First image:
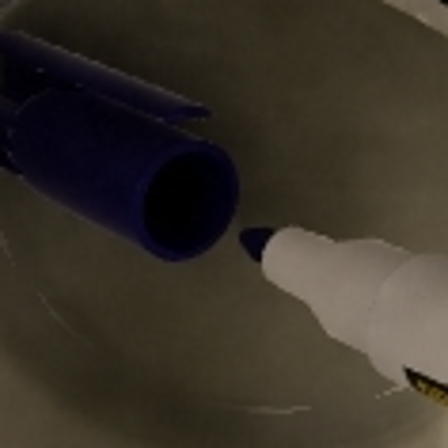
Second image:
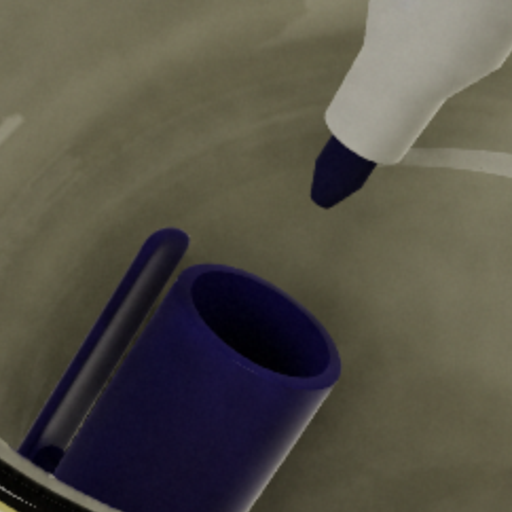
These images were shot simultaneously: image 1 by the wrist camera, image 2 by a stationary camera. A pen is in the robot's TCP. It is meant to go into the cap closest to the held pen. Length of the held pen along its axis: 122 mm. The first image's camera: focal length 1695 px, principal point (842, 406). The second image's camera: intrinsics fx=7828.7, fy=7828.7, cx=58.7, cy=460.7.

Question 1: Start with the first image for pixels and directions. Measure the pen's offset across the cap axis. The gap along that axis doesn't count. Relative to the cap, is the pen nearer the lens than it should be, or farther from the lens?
Nearer
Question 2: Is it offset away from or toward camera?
Toward
